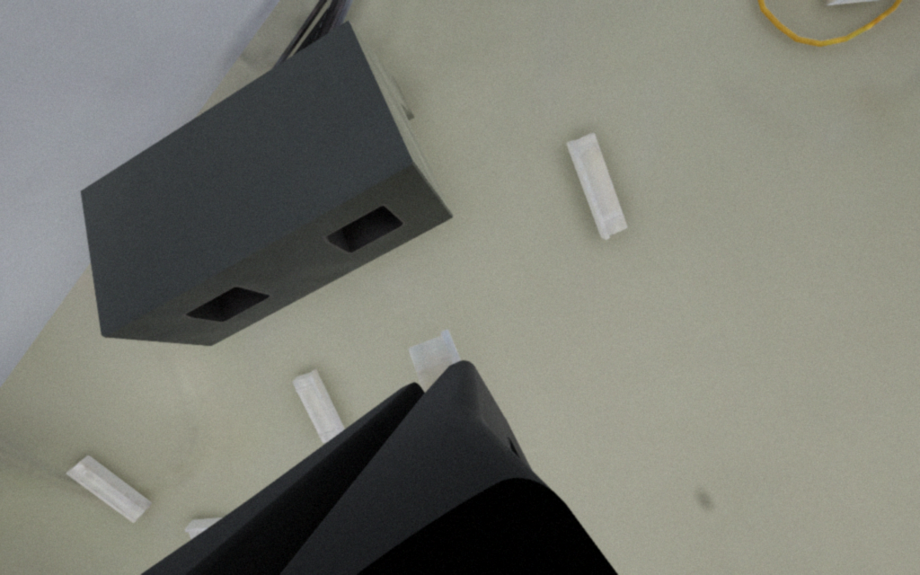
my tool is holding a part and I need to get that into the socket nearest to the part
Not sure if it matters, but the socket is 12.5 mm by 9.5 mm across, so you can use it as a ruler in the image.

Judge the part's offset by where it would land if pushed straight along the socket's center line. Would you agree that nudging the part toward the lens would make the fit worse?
No
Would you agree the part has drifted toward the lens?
No
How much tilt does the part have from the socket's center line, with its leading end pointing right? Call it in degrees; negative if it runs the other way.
1
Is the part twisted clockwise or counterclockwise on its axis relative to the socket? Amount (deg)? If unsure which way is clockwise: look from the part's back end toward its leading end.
19 deg clockwise
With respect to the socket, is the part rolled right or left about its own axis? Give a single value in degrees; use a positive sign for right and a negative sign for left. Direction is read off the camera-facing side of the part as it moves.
19
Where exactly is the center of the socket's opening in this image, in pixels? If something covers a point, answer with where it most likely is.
(365, 231)
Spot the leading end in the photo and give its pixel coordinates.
(428, 339)
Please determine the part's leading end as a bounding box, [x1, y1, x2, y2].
[406, 329, 448, 349]
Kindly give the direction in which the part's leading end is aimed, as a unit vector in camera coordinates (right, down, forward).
[-0.38, -0.87, 0.33]
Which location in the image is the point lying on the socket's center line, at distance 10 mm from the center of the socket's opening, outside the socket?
(383, 277)
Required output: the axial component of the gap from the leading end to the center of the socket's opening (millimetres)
22.8
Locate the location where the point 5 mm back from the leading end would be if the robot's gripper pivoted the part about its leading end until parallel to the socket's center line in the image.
(438, 365)
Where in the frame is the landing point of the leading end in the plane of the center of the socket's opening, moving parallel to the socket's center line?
(385, 234)
